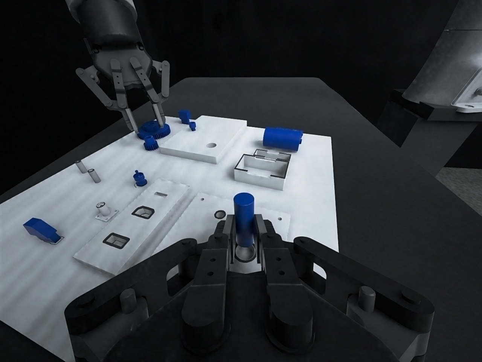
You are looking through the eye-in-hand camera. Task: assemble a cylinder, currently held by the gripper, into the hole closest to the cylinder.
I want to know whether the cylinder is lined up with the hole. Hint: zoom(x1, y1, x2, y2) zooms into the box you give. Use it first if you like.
zoom(200, 180, 310, 290)
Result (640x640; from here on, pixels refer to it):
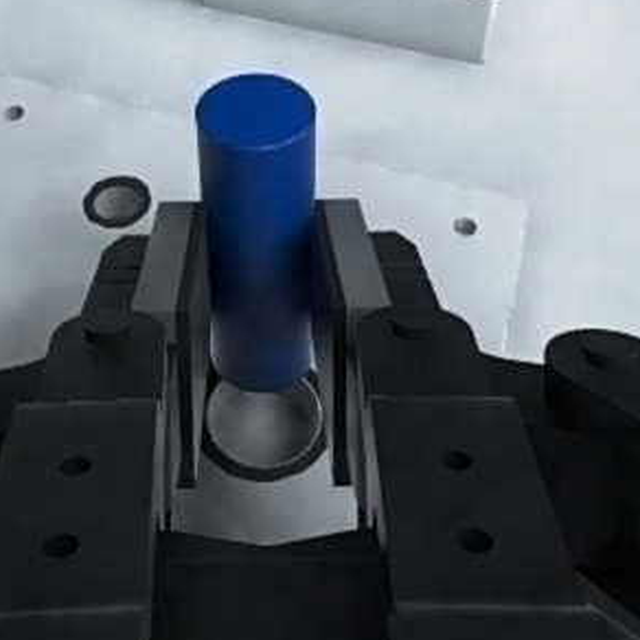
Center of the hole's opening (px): [263, 413]
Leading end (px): [262, 352]
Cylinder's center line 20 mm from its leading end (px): [259, 262]
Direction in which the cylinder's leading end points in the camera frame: [0.03, 0.83, 0.55]
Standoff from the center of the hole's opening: 2.6 mm
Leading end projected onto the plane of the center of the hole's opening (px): [262, 361]
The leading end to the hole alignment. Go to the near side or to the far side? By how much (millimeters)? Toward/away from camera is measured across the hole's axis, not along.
8.9 mm to the near side
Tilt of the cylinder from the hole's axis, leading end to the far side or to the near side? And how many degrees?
5.5° to the near side
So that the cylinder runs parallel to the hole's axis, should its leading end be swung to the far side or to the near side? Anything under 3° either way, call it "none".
Far side
